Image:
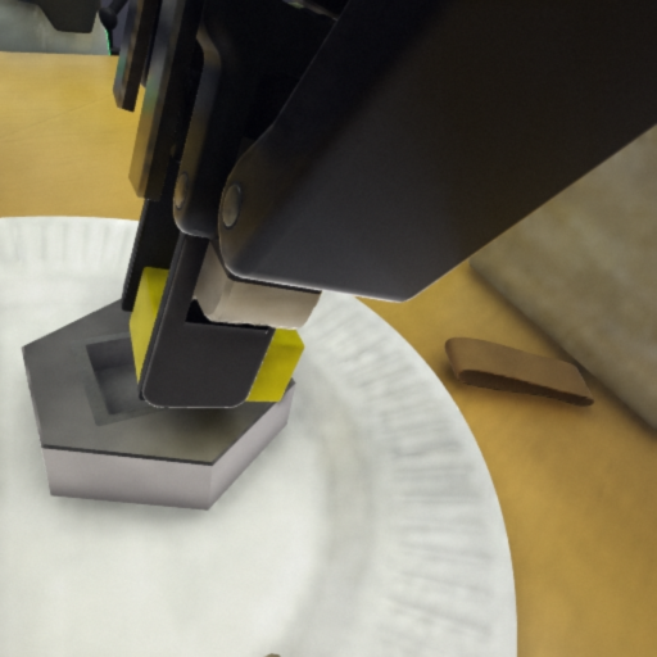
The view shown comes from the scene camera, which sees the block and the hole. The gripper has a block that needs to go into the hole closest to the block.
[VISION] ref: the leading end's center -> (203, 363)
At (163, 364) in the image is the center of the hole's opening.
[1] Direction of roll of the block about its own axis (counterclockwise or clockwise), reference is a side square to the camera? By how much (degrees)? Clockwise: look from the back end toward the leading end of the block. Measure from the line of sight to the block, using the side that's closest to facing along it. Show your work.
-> Across its leading end, its midline runs from (133, 359) to (265, 367)
Square to the camera, that would run from (136, 342) to (267, 383)
So it's rolled about 23° counterclockwise
Final answer: counterclockwise, 23°

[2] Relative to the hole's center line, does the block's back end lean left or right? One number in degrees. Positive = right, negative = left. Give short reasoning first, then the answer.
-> Leading end at (203, 363)
10 mm back along its center line: (215, 330)
If it were straight, that would be at (206, 330)
The difference has a component of 9.3 px right
At about 4.47 px/mm, that's 9.3 / 4.47 = 2.1 mm
Its back end leans asin(2.1 / 10) = 12° that way, so its leading end points left
Final answer: 12

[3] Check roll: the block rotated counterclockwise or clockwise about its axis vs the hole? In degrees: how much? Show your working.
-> Across its leading end, its midline runs from (133, 359) to (265, 367)
Matched to the hole, that would run from (135, 366) to (261, 360)
So it's rolled about 9° clockwise
Final answer: clockwise, 9°

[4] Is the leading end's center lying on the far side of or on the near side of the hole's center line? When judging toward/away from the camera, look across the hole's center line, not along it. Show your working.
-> Leading end at (203, 363), hole at (163, 364)
Gap along the axis ≈ 15.3 mm
Pushed straight in, it lands at (200, 408)
Its miss has a component of 44.6 px to the near side
Scale that way ≈ 2.56 px/mm
Offset = 44.6 / 2.56 = 17.4 mm
Final answer: near side
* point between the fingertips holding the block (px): (177, 347)
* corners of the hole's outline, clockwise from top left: (84, 344), (205, 324), (242, 383), (108, 415)
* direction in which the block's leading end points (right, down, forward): [-0.38, 0.80, 0.47]
